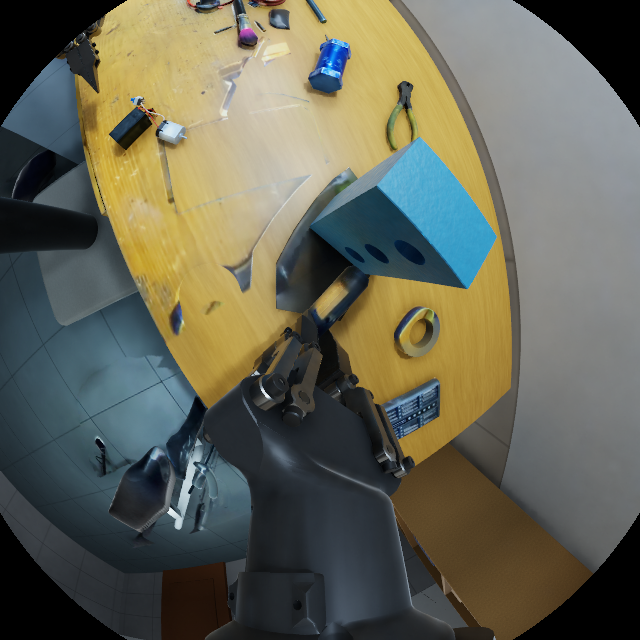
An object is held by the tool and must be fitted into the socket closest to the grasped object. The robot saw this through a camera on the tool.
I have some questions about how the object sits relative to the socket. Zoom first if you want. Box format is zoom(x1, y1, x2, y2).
zoom(270, 210, 410, 350)
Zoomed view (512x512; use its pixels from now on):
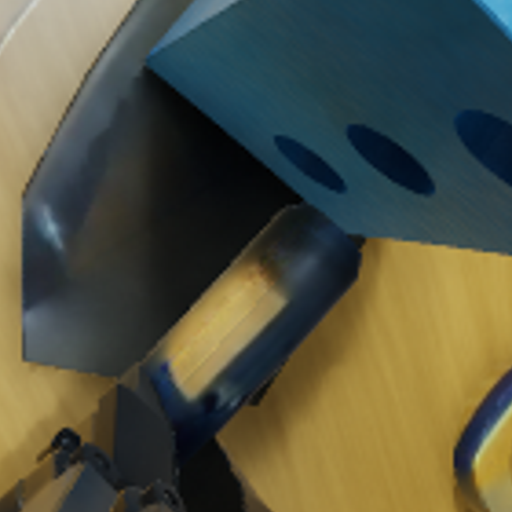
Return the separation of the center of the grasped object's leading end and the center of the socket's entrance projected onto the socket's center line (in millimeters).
19.5 mm
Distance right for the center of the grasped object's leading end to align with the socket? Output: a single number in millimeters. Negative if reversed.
0.8
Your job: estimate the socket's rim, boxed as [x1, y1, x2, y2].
[345, 124, 435, 196]
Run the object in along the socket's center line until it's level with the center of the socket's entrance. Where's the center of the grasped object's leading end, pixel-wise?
[388, 156]
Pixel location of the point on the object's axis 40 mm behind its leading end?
[197, 376]
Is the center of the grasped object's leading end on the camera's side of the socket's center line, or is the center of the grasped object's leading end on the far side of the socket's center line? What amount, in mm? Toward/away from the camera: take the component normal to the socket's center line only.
Hard to tell from this view: somewhere between 6.0 mm to the camera's side and 5.0 mm to the far side. A closer look or another angle would help.
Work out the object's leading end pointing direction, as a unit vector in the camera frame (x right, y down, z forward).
[0.68, -0.73, -0.07]
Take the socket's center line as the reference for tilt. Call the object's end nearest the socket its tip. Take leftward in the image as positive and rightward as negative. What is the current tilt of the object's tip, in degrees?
-5.3°
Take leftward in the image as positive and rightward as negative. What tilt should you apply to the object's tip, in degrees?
5.3°
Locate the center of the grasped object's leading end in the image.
[332, 229]
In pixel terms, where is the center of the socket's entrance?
[390, 160]
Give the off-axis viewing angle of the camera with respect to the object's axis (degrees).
80.2°
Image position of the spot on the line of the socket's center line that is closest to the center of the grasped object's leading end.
[334, 233]
